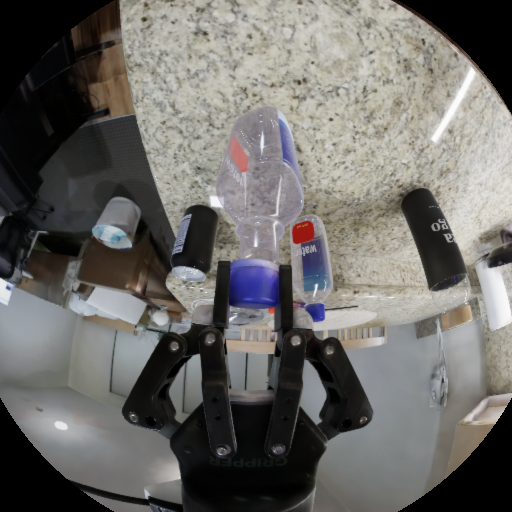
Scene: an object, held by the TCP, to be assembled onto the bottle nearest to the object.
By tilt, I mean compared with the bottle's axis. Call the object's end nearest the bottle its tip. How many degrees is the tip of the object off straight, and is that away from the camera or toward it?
6.2°, toward the camera

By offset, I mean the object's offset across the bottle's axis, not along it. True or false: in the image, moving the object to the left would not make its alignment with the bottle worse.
False
